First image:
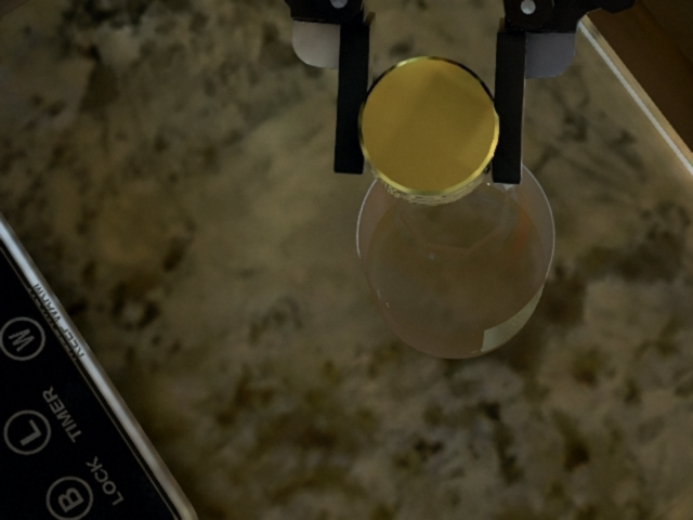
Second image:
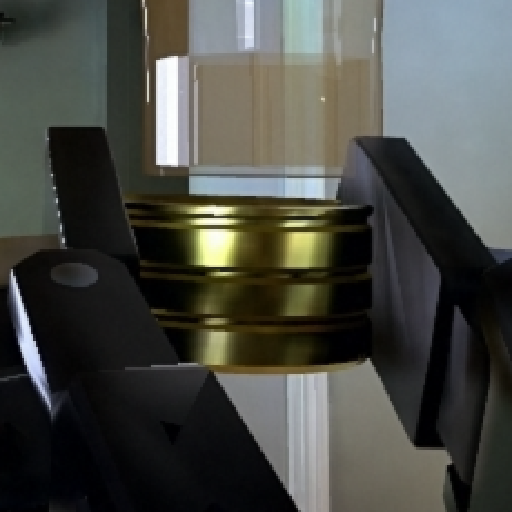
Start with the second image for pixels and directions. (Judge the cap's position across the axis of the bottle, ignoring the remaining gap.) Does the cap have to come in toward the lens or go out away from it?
out
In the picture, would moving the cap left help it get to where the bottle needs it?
No
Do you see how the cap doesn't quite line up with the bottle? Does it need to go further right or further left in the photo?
It needs to go further right.
